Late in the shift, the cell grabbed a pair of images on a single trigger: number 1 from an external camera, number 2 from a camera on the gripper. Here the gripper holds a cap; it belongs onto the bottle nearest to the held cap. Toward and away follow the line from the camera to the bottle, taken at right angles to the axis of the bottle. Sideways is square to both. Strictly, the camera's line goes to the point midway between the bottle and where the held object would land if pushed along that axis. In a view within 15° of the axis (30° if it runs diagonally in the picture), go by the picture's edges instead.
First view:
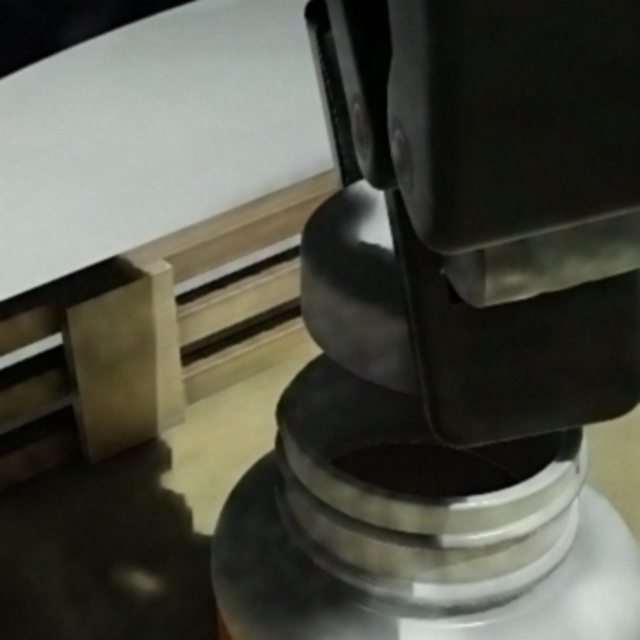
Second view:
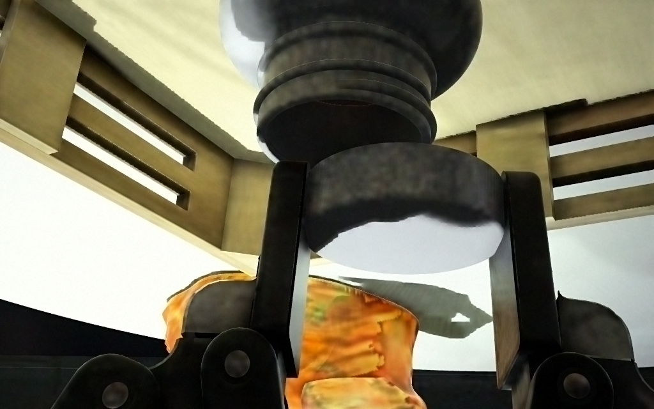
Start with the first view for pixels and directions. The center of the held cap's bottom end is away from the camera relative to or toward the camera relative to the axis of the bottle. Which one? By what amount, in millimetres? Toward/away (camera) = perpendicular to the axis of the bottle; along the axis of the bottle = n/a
Away, 14 mm
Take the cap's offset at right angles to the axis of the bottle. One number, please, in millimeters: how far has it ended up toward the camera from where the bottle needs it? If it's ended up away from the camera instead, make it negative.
-14 mm
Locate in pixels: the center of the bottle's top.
(425,408)
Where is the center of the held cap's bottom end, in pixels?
(461,305)
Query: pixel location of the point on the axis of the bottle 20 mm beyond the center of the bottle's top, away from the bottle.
(434,276)
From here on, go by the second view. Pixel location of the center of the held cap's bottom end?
(402,191)
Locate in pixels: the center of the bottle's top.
(343,144)
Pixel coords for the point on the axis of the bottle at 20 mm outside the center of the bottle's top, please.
(338,236)
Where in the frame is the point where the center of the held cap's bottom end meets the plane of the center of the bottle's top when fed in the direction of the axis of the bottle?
(402,163)
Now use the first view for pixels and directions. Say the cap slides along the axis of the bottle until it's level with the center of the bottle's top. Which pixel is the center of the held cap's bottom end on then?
(457,345)
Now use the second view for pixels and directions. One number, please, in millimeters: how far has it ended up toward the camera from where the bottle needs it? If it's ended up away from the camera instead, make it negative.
-7 mm
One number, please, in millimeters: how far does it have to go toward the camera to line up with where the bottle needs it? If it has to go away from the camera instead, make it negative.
+7 mm
